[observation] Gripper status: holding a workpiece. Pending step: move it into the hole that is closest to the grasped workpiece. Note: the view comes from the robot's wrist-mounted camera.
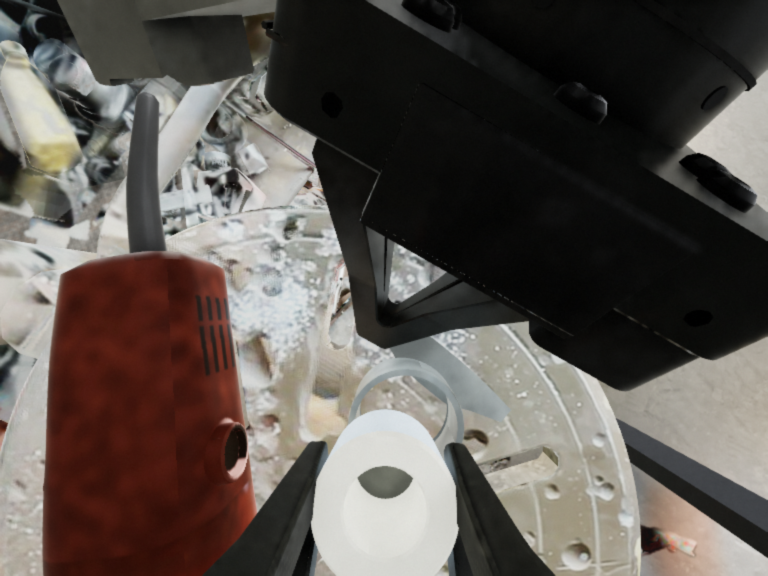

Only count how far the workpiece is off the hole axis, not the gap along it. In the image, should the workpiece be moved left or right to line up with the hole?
Right
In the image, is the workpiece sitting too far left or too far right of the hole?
Left
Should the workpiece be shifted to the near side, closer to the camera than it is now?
Yes
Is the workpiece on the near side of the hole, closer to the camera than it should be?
No
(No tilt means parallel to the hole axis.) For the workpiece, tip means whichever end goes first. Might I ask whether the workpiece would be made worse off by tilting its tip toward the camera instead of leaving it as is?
No
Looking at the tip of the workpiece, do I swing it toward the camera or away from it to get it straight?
Toward
